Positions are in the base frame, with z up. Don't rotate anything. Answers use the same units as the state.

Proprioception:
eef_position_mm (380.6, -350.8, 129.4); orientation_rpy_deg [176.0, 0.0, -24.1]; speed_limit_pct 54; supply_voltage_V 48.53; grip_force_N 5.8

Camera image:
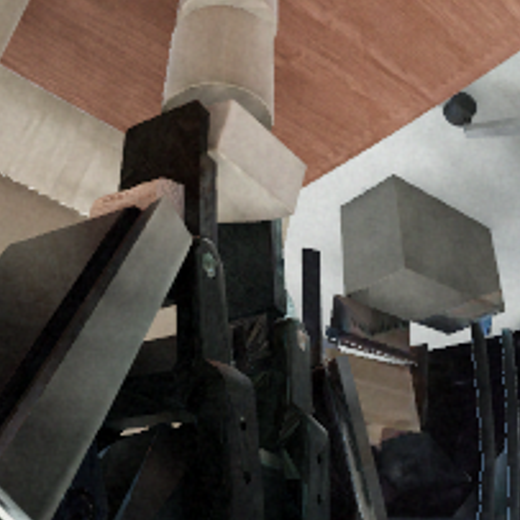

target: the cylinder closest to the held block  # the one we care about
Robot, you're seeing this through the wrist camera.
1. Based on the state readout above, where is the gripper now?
(380.6, -350.8, 129.4)

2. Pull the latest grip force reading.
5.8 N

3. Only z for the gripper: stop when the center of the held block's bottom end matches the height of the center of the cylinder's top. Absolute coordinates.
(380.6, -350.8, 123.2)
